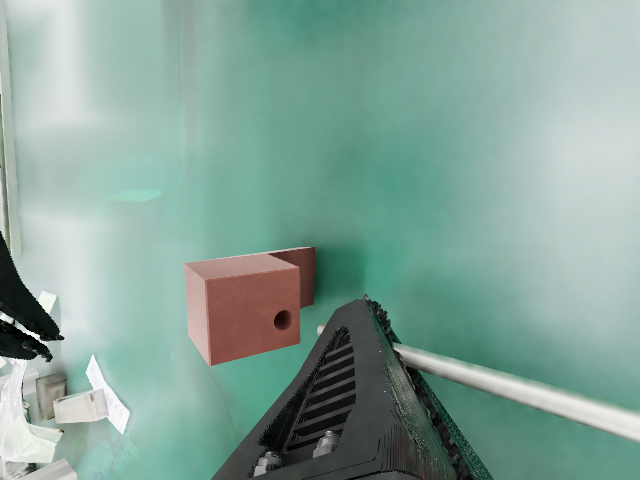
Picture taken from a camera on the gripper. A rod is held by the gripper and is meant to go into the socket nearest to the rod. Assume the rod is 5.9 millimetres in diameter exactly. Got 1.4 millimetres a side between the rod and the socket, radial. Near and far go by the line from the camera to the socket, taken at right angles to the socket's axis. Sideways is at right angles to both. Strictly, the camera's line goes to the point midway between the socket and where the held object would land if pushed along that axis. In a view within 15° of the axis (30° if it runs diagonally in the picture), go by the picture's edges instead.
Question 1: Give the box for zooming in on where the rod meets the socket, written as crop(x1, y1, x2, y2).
crop(230, 250, 360, 380)
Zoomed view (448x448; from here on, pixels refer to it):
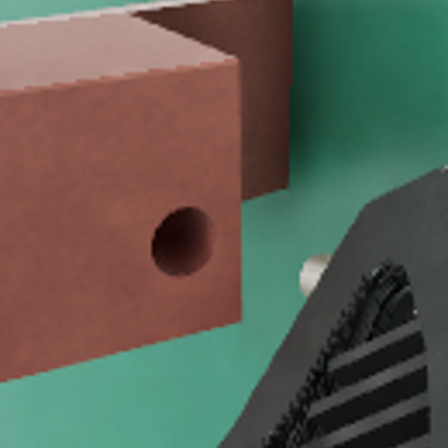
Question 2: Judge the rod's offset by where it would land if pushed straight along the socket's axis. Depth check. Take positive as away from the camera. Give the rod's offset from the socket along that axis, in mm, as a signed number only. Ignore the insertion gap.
+13.9
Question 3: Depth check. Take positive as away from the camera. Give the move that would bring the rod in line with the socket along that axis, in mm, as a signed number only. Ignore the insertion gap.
-13.9
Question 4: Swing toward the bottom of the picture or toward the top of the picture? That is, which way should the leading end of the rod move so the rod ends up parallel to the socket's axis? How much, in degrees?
Unclear from this view: probably between 19° up and 13° down. I'd look again from closer, or from another side.
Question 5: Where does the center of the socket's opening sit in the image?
(184,242)
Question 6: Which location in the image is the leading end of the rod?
(318,276)
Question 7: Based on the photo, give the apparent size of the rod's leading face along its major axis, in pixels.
50 px
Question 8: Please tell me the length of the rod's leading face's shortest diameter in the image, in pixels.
40 px
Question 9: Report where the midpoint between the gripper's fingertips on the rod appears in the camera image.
(440,203)
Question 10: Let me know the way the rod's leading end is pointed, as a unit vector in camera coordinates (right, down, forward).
[-0.53, 0.04, 0.85]
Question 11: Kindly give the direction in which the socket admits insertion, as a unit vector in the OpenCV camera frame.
[-0.52, -0.13, 0.84]
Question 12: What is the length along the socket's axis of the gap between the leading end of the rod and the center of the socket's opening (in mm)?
8.1 mm
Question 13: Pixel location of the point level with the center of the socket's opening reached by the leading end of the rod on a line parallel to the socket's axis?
(285,256)
